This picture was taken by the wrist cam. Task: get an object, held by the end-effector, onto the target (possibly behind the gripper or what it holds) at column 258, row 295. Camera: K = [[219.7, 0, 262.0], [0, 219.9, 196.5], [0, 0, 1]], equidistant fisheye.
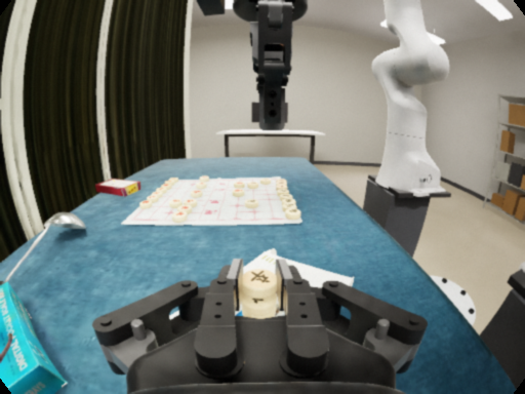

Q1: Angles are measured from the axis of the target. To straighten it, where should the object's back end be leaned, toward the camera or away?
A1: It should be leaned toward the camera.
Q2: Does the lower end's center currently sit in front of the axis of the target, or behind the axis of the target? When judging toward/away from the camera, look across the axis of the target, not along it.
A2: behind
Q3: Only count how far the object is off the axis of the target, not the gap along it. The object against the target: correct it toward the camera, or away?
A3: toward the camera
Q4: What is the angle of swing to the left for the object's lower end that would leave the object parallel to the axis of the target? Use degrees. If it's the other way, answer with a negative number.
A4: -1
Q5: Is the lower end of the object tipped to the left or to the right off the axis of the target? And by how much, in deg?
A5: 1 degree left
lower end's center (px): [259, 288]
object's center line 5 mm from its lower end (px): [259, 283]
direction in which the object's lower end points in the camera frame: [-0.01, 0.97, 0.25]
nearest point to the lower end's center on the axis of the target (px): [258, 292]
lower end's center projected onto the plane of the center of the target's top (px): [259, 291]
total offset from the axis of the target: 4 mm
